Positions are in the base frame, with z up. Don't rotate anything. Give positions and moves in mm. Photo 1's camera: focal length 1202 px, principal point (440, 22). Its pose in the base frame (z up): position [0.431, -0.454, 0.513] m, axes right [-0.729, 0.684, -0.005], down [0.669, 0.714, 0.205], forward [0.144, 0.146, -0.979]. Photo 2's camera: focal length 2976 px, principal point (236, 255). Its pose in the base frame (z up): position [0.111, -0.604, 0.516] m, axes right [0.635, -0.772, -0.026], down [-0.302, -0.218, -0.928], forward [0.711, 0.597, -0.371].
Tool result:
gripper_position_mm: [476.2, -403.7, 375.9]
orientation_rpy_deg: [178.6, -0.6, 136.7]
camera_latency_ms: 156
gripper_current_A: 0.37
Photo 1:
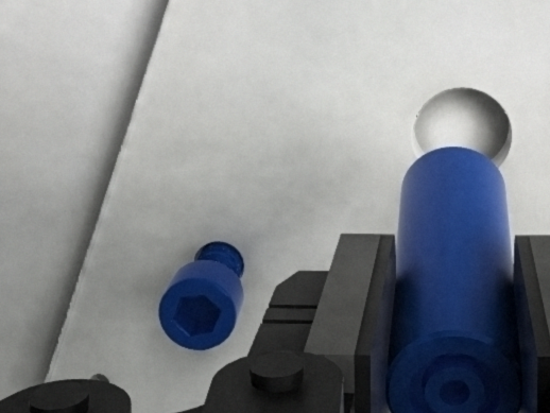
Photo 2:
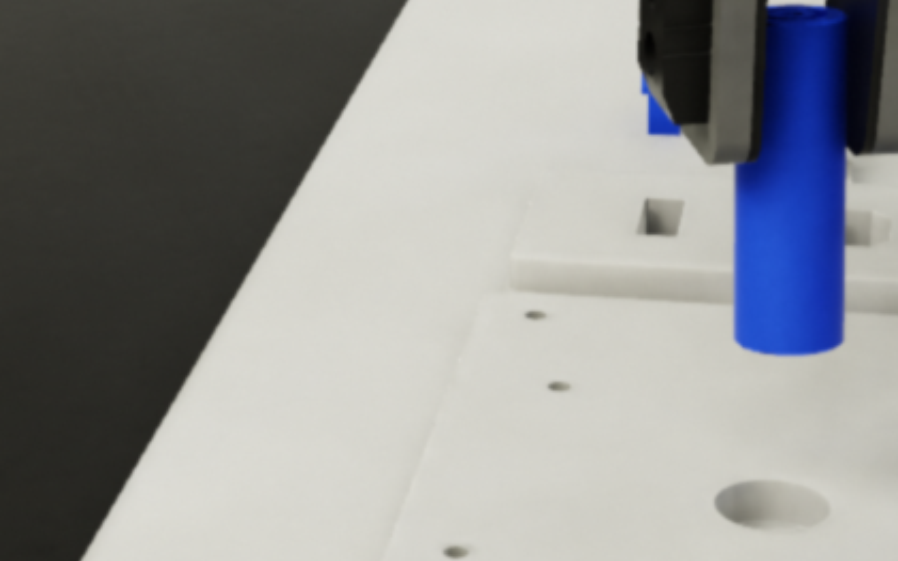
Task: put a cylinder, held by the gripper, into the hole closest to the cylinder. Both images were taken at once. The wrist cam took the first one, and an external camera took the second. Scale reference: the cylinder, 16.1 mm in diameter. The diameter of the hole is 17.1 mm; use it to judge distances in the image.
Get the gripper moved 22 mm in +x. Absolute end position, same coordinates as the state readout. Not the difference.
[498.2, -403.7, 375.9]
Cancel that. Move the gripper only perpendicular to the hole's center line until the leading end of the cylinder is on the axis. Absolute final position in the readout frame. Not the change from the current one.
[474.4, -403.3, 375.9]
